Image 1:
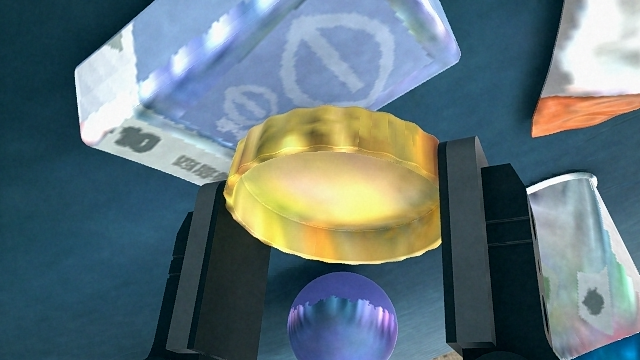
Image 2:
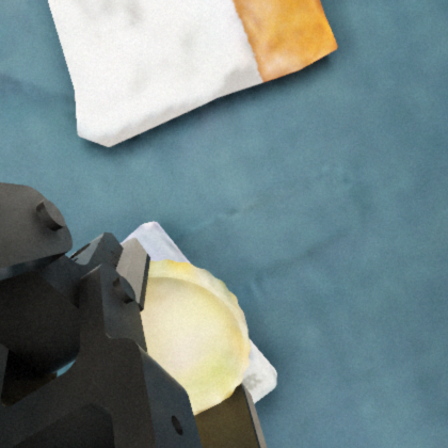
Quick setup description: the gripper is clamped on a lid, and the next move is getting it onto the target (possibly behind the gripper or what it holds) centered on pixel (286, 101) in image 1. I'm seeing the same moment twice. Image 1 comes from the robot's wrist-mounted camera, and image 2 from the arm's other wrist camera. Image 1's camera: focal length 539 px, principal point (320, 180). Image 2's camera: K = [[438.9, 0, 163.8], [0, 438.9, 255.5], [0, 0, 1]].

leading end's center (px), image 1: (343, 176)
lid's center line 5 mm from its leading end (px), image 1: (341, 195)
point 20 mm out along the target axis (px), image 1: (314, 176)
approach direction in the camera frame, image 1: [-0.31, -0.83, 0.47]
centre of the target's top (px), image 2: (154, 348)
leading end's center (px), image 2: (165, 332)
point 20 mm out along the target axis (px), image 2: (147, 359)
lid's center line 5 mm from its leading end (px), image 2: (164, 341)
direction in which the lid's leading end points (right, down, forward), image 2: [0.08, -0.36, 0.93]
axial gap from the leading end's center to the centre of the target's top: 1.84 cm
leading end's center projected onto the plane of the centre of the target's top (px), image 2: (170, 325)
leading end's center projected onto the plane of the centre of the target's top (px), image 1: (317, 110)
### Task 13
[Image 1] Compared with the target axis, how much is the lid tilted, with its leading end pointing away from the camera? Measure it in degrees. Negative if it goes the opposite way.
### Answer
8.0
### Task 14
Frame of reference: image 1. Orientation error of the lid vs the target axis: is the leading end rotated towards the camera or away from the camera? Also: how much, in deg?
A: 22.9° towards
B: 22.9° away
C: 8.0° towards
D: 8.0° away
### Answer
D
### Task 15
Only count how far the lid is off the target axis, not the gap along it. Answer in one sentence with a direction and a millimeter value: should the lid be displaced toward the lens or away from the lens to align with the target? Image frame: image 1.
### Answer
It should be displaced 7.6 mm toward the lens.
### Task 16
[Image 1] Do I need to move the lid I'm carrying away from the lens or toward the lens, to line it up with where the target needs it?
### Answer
I need to move it toward the lens.
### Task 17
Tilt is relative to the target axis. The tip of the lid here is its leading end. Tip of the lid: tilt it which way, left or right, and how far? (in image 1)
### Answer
22.8° to the left
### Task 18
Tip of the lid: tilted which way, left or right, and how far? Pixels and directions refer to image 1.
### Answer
22.8° to the right
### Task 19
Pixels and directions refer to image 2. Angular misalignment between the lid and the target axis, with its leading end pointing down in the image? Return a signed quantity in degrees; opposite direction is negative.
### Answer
-24.1
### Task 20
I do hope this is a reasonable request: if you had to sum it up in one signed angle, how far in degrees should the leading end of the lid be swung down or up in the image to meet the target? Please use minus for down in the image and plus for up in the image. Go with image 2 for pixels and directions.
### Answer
-24.1°
